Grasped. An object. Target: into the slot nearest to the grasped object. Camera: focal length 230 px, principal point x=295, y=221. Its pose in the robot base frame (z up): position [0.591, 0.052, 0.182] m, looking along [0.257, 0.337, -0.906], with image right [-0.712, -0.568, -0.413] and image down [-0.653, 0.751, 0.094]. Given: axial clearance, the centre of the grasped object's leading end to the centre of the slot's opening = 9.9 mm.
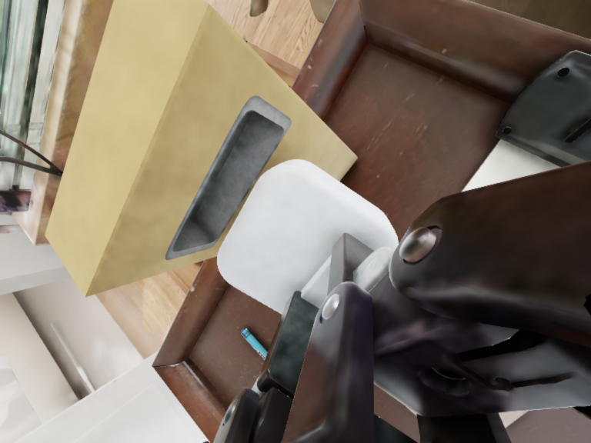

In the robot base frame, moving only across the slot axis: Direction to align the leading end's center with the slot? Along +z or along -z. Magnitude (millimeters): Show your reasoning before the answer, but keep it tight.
Move toward the bottom of the picture ≈ -0.2 mm, along [0.00, 0.89, 0.46]
Move to the far side ≈ -3.8 mm, along [0.00, 0.46, -0.89]
z: -0.2 × 0.46 + -3.8 × -0.89 = 3.3 mm
Answer: 3.3 mm +z
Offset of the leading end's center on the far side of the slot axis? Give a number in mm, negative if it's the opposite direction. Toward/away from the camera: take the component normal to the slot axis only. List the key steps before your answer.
Leading end at x=245, y=209, slot at x=226, y=190
Gap along the axis ≈ 9.9 mm
Pushed straight in, it lands at x=230, y=194
Its miss has a component of 4.9 px to the far side
Scale that way ≈ 1.3 px/mm
Offset = 4.9 / 1.3 = 3.8 mm
Answer: 3.8
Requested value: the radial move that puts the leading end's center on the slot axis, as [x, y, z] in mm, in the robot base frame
[0.0, -1.9, 3.3]
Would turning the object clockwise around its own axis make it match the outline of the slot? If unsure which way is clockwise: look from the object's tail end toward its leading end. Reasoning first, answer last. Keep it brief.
Across its leading end, its midline runs from x=223, y=247 to x=271, y=164
Matched to the slot, that would run from x=222, y=248 to x=272, y=163
So it's rolled about 2° counterclockwise
Answer: Yes
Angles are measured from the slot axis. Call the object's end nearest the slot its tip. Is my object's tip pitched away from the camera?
No.
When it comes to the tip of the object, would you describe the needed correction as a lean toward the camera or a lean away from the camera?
Away
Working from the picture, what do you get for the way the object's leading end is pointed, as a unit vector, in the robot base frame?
[0.94, 0.04, 0.33]
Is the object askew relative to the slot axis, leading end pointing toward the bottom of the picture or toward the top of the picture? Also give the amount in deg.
11° down
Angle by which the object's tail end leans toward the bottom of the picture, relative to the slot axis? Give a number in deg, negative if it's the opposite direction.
-11
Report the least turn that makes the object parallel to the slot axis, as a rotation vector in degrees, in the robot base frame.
[0, 19, -2]
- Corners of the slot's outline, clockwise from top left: x=247, y=105, x=285, y=129, x=214, y=242, x=166, y=253
